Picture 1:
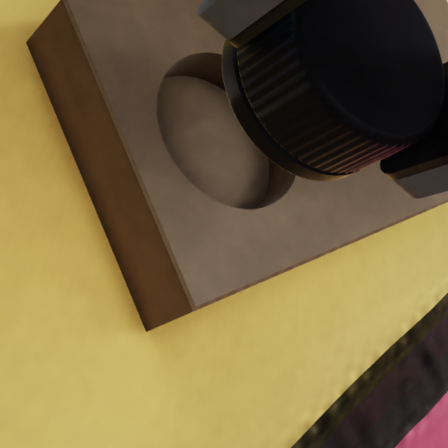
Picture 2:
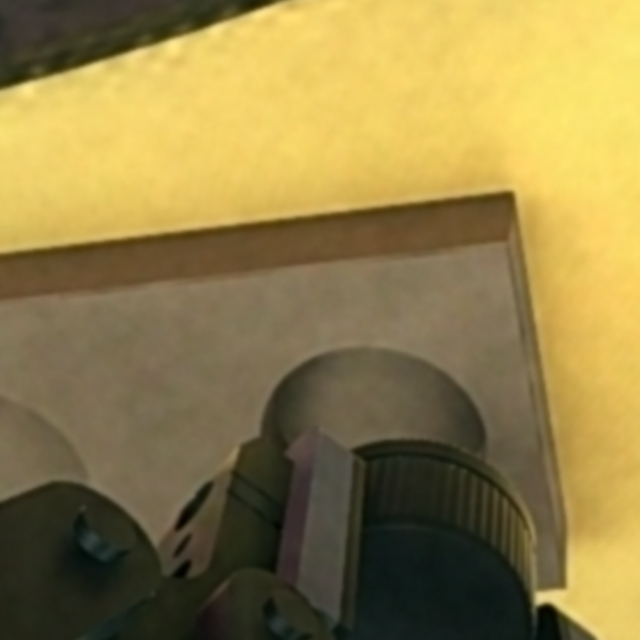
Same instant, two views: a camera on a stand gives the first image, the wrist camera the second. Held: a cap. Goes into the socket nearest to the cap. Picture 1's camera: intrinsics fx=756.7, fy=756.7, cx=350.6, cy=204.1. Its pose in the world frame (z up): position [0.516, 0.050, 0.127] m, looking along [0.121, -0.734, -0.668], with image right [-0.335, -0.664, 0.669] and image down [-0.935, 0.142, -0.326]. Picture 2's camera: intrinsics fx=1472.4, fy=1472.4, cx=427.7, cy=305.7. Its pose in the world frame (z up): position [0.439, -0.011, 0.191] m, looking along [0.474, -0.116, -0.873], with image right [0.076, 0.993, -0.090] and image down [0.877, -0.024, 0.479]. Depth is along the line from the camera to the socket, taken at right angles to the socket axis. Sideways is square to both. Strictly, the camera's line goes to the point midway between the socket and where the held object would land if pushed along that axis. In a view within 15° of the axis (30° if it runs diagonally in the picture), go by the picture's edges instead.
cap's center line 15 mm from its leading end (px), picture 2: (402, 620)

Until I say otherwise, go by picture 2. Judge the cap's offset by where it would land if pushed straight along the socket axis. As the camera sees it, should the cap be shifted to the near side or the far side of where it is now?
the far side

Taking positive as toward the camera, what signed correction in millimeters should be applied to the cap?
-7.0 mm
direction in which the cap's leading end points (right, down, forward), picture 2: [0.05, -0.44, 0.90]
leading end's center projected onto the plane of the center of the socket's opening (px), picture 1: (204, 158)
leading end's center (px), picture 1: (303, 90)
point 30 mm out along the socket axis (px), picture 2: (343, 581)
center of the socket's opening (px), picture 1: (232, 129)
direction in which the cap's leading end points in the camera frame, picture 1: [-0.65, 0.28, 0.70]
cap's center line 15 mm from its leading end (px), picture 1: (366, 50)
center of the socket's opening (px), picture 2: (373, 445)

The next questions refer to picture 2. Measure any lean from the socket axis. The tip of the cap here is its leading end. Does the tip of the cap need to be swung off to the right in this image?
Yes.

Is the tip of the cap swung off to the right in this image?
No.

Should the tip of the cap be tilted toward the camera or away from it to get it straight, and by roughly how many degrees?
Toward the camera, 3°
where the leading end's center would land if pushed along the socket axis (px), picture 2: (431, 414)
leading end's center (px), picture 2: (410, 542)
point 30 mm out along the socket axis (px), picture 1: (335, 58)
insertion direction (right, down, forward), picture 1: [-0.67, 0.33, 0.67]

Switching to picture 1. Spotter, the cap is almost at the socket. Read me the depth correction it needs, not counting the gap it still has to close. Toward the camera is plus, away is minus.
-9.9 mm

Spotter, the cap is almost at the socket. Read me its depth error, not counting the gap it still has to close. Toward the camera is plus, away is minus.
+9.9 mm
